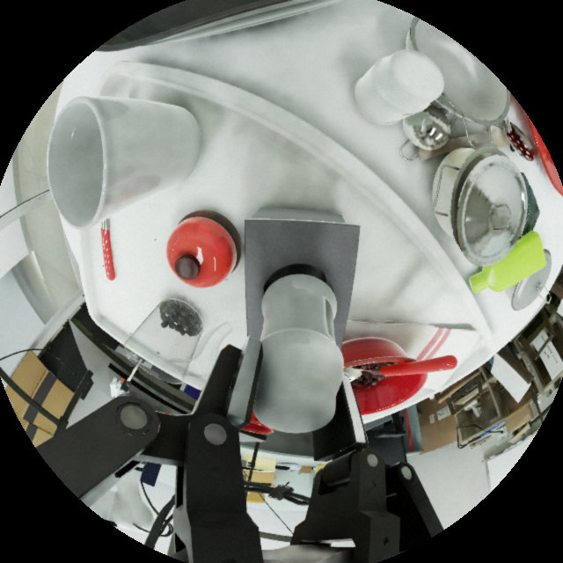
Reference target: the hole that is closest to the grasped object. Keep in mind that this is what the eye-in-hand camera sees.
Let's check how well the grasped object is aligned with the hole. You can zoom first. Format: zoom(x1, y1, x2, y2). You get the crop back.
zoom(190, 210, 440, 460)
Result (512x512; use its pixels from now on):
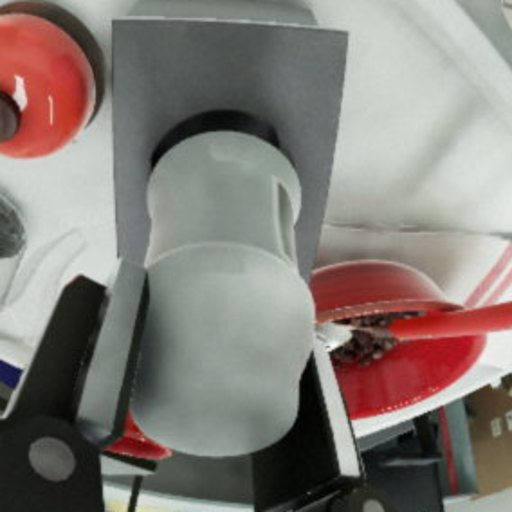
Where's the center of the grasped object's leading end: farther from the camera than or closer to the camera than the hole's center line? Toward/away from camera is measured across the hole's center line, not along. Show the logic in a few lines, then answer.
Leading end at (223, 199), hole at (222, 183)
Gap along the axis ≈ 6.5 mm
Pushed straight in, it lands at (221, 190)
Its miss has a component of 6.5 px farther from the camera
Scale that way ≈ 2.98 px/mm
Offset = 6.5 / 2.98 = 2.2 mm
So: farther
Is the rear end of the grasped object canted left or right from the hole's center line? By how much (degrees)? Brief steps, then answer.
Leading end at (223, 199)
50 mm back along its center line: (217, 338)
If it were straight, that would be at (250, 316)
The difference has a component of 37.4 px left
At about 5.25 px/mm, that's 37.4 / 5.25 = 7.1 mm
Its rear end leans asin(7.1 / 50) = 8° that way, so its leading end points right
So: left, 8°
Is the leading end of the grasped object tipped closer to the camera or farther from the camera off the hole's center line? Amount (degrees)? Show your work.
If it were straight, the grasped object would be seen about 27° from end-on
It's seen about 33° from end-on
Its rear end leans 33 - 27 = 6° farther from the camera, so its leading end points closer to the camera
So: closer, 6°
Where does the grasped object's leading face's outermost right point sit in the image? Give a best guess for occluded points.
(299, 186)
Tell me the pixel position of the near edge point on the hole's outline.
(204, 111)
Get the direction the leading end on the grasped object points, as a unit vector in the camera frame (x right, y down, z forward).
[0.09, -0.44, 0.89]
